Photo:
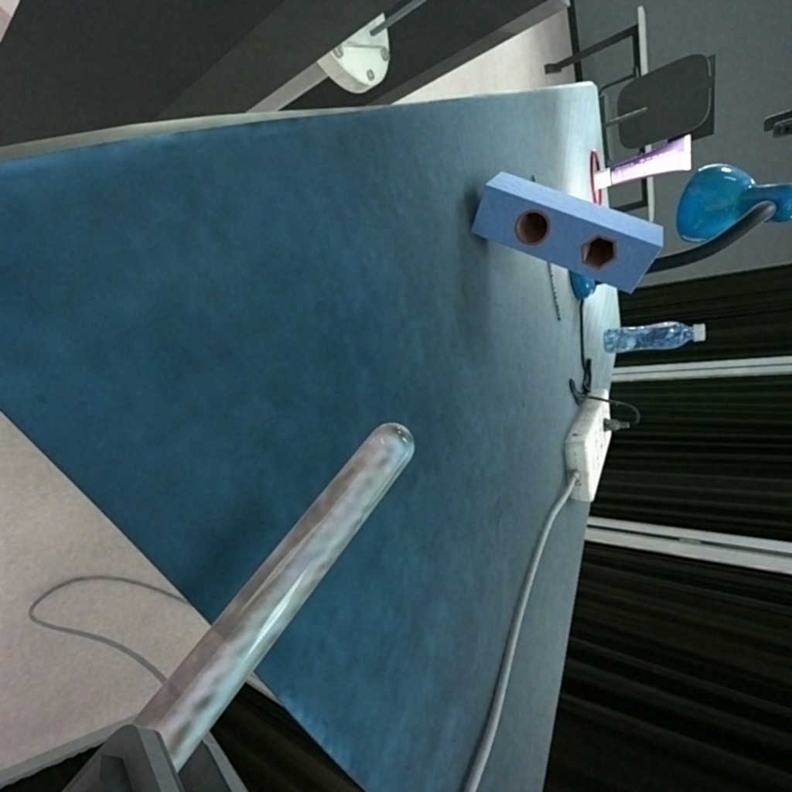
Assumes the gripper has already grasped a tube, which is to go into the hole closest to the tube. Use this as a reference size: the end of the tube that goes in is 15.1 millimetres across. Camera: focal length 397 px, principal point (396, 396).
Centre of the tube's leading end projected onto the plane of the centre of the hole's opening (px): (536, 231)

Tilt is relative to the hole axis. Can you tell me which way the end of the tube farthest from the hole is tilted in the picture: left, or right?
Left

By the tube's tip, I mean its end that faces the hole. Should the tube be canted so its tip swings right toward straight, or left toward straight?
Left
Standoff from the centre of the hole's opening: 214.3 mm
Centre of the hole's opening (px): (532, 227)

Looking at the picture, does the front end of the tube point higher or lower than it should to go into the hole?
higher

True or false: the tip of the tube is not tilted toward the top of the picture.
False
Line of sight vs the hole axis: 19.4 deg
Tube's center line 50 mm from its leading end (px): (304, 556)

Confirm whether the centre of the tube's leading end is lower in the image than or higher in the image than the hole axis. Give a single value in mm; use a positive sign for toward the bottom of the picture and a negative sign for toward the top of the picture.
1.7

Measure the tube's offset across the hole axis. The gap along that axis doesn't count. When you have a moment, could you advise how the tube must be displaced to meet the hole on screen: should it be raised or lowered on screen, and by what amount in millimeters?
Raised, 1.7 mm
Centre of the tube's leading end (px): (404, 429)
